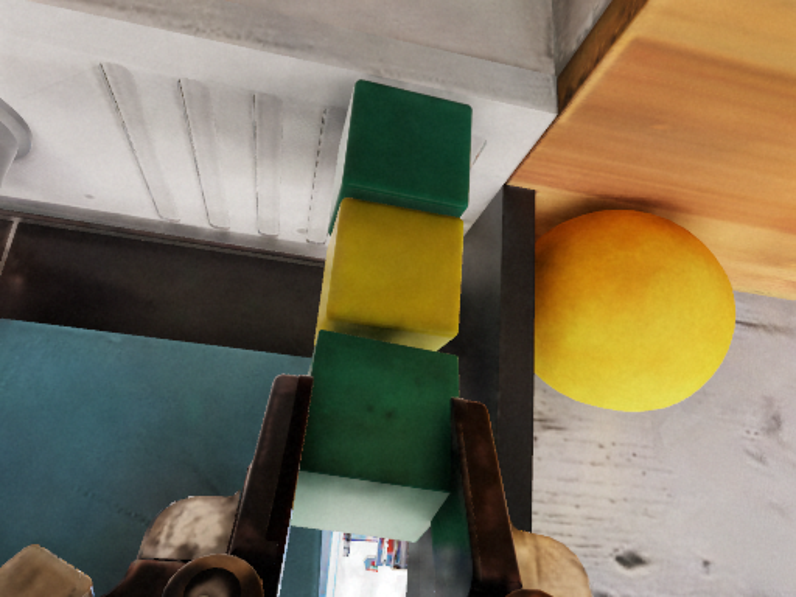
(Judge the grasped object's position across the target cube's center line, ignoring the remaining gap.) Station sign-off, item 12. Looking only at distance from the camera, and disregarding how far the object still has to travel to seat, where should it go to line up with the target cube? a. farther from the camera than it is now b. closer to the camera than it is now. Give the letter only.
a
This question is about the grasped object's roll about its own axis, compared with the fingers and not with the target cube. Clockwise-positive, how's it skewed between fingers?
+4°
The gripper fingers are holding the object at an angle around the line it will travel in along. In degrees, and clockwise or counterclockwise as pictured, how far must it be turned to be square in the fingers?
4 degrees, counterclockwise
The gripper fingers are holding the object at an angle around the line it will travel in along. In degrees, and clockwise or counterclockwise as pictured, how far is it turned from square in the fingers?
4 degrees, clockwise
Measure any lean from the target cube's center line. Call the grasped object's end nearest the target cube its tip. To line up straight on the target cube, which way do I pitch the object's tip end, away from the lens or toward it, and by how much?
Toward the lens, 22°
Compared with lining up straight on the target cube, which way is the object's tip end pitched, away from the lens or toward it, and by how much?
Away from the lens, 22°
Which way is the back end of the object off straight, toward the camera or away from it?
Toward the camera, by 22°.
